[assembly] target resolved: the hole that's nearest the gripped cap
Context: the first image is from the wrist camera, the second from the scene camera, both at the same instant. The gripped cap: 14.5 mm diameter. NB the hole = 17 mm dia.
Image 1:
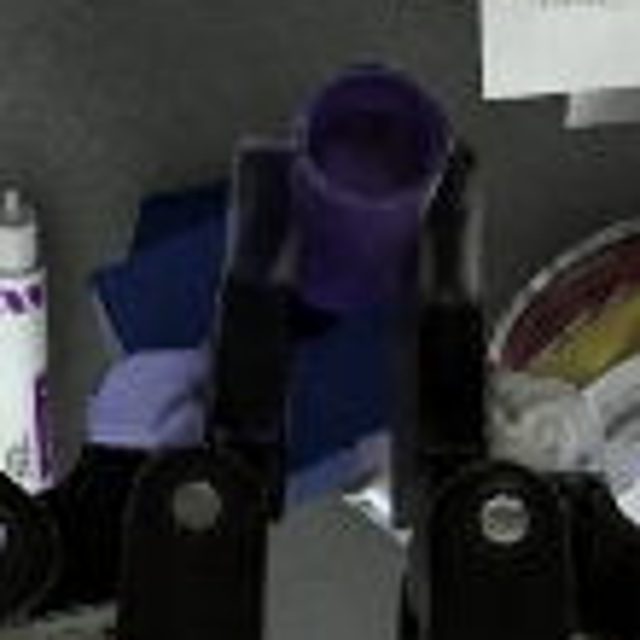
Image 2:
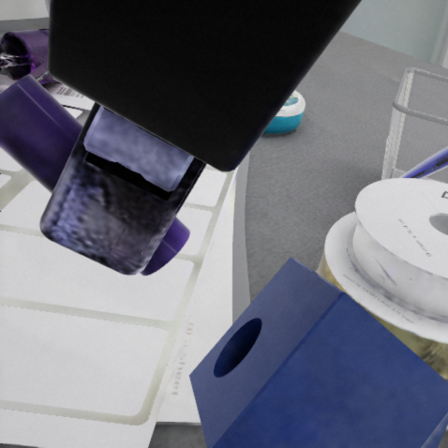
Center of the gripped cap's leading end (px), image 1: (342, 258)
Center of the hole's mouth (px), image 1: (295, 288)
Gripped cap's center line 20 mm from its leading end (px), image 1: (353, 213)
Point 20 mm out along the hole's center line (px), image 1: (307, 237)
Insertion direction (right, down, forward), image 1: [-0.10, 0.52, 0.85]
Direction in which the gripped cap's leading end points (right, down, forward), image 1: [-0.05, 0.40, 0.91]
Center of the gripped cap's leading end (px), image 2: (166, 252)
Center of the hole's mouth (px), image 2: (237, 346)
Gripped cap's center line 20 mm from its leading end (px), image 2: (99, 189)
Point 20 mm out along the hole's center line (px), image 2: (172, 297)
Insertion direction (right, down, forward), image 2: [0.68, 0.64, 0.35]
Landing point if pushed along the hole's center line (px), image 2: (256, 323)
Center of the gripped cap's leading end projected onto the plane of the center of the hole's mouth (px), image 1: (320, 326)
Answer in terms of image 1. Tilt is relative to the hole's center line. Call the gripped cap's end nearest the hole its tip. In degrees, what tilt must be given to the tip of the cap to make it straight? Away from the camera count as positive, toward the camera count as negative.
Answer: -8°
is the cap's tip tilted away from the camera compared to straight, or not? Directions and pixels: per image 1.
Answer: yes
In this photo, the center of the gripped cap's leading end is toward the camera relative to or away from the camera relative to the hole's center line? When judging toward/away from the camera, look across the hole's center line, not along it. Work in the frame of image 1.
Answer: Toward
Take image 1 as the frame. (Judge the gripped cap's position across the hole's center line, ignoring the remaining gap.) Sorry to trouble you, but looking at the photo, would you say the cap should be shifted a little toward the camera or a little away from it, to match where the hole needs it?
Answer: away
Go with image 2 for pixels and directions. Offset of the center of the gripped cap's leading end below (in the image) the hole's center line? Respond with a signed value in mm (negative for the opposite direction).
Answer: -7
